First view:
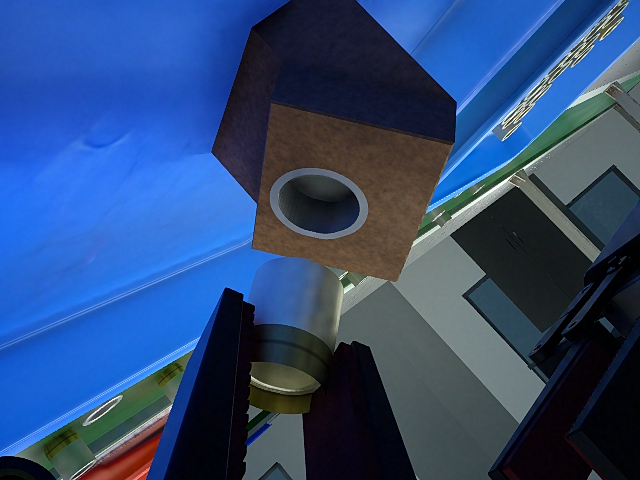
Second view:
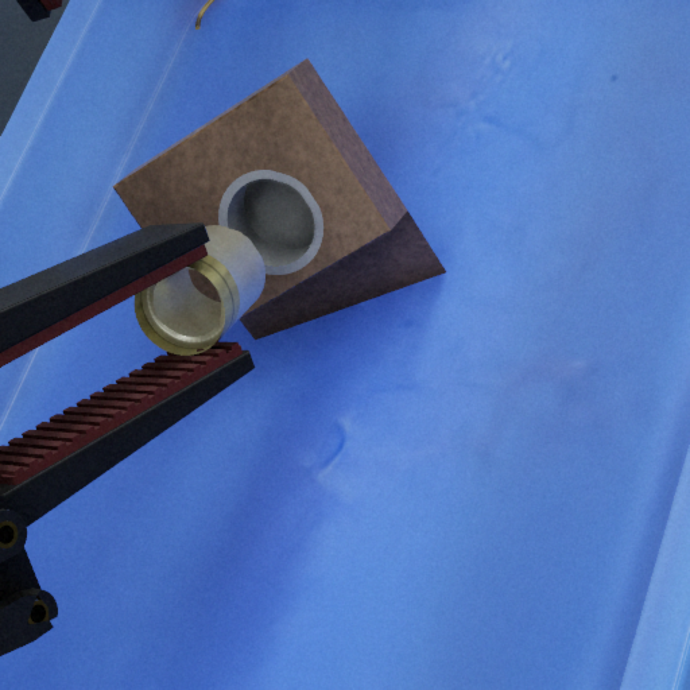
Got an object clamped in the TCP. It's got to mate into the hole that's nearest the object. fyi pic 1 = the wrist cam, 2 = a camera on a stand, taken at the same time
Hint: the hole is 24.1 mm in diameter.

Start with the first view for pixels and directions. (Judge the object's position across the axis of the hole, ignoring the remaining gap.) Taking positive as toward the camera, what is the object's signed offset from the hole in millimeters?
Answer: +3.0 mm
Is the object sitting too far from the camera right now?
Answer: No
